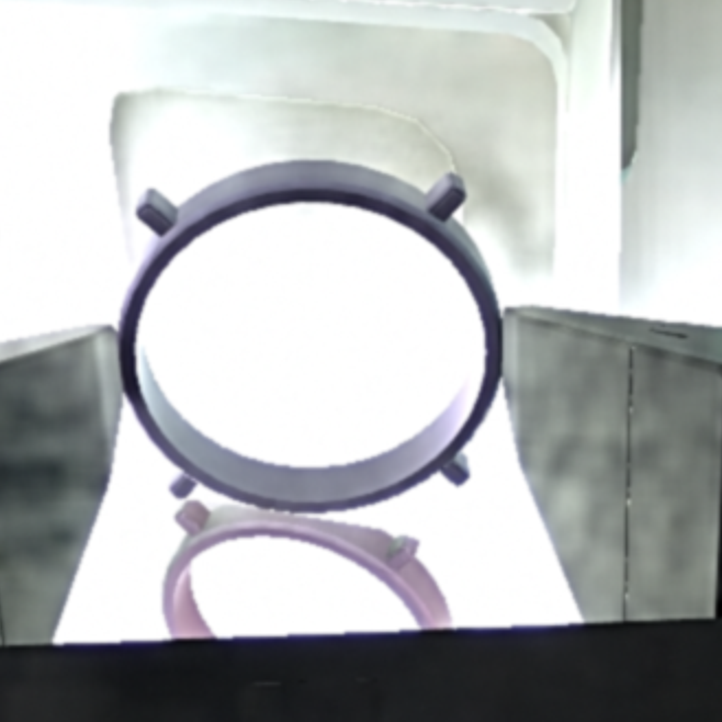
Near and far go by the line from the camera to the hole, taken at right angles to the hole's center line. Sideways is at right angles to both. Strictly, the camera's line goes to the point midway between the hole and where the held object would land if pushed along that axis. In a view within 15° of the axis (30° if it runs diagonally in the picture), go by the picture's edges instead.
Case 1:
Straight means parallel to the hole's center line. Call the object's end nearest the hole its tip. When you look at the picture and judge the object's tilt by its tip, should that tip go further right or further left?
The tip should go further right.

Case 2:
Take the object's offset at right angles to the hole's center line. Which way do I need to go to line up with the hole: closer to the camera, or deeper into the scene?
Deeper into the scene.

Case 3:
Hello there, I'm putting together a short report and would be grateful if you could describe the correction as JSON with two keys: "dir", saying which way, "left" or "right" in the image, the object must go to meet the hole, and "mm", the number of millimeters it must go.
{"dir": "left", "mm": 7.0}

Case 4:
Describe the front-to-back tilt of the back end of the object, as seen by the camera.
Leaning toward the camera
